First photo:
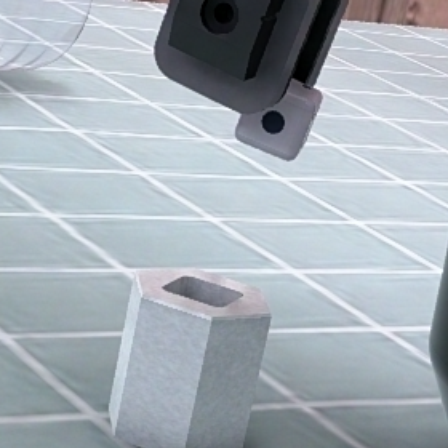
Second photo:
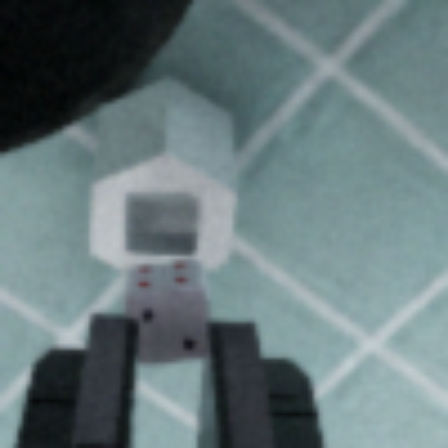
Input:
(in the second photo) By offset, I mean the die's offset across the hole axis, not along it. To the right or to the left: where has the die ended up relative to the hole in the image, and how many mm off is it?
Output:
To the right, 1 mm
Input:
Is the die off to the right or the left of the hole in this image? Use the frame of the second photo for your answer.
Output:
The right
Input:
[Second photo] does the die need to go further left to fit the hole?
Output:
yes
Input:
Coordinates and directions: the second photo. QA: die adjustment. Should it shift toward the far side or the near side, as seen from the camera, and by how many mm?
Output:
Far side, 6 mm
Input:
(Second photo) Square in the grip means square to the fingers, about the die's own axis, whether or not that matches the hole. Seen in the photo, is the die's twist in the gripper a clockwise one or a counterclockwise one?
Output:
It's a counterclockwise twist.
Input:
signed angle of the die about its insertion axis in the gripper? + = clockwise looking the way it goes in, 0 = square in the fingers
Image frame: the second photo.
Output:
-11°
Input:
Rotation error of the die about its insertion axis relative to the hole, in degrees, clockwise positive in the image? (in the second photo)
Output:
-12
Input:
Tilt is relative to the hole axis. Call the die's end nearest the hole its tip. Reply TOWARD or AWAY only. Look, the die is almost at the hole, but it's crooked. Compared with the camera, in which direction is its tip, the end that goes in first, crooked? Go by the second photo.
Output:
AWAY
